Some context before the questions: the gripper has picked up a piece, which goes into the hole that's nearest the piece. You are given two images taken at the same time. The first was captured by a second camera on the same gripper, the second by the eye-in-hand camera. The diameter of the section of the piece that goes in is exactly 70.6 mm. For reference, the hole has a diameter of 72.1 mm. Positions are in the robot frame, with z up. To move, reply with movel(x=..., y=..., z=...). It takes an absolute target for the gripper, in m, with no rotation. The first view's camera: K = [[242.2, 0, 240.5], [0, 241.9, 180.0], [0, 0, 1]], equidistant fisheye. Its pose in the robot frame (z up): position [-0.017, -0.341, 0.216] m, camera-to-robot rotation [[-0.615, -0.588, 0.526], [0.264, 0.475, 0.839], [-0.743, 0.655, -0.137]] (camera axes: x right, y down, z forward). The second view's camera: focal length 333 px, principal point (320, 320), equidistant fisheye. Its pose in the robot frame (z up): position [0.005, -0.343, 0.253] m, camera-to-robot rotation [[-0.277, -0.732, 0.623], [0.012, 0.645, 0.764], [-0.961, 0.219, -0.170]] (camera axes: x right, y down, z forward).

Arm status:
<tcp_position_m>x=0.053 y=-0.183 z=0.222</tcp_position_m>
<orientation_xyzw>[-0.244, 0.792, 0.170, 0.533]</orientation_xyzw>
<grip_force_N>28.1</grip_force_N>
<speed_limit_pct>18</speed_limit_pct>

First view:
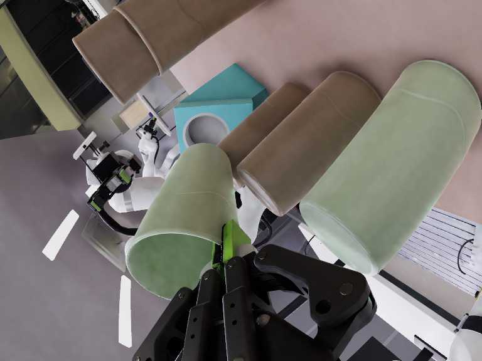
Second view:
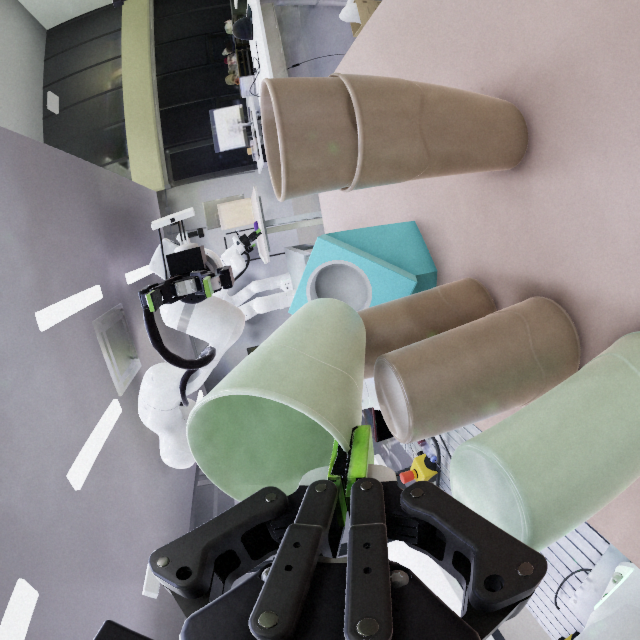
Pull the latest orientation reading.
[-0.244, 0.792, 0.170, 0.533]

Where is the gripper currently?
x=0.053 y=-0.183 z=0.222
